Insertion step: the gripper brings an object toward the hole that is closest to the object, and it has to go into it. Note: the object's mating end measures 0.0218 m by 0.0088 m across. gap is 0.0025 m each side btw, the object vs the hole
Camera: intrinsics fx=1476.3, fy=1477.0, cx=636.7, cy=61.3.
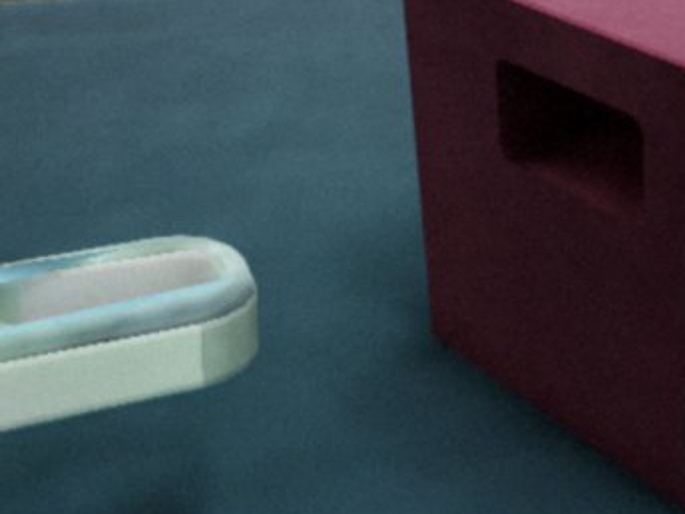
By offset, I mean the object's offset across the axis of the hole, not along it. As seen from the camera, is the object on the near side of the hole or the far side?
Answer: far
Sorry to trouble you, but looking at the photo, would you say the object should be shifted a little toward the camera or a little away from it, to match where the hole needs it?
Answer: toward
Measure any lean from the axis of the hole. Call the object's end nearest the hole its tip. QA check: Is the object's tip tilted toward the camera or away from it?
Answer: The tip is tilted 6° toward the camera.
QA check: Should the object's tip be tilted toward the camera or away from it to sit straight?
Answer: The tip should be tilted 6° away from the camera.
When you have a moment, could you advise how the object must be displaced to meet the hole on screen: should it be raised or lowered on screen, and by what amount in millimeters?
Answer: Raised, 3.0 mm
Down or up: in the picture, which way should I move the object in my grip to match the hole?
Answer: up
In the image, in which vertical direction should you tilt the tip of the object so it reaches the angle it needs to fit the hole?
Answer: Up
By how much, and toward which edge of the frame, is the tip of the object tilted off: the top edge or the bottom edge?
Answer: 11° toward the bottom edge
